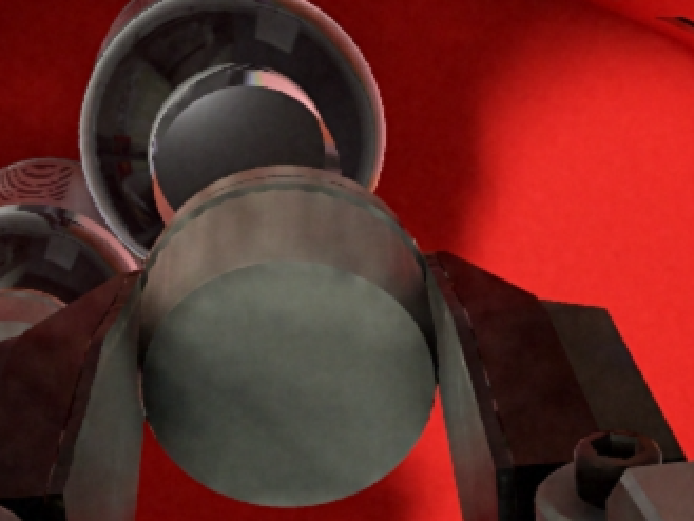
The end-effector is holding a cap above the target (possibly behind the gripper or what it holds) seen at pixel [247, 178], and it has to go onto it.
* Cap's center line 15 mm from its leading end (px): [287, 366]
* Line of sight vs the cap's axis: 31°

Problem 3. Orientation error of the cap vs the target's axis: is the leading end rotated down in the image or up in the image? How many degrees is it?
Up, 17°

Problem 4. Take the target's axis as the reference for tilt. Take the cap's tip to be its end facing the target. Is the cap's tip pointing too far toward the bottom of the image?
No

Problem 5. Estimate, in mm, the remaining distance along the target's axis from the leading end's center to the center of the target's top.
Can't tell exactly from nearly end-on: roughly 8 to 27 mm. A side view would help.
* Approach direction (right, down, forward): [-0.05, -0.12, 0.99]
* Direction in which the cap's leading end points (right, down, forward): [0.01, -0.40, 0.92]

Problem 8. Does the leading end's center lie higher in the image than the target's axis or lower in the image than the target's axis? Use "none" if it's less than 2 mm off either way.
Lower

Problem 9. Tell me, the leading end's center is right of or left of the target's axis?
Right

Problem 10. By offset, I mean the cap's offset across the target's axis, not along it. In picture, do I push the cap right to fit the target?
No
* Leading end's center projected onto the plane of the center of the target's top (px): [270, 247]
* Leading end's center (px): [284, 285]

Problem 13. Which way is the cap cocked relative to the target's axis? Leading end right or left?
Right

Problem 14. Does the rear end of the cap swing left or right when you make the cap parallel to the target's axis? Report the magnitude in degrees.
Right, 4°
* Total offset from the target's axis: 8.6 mm
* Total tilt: 17°
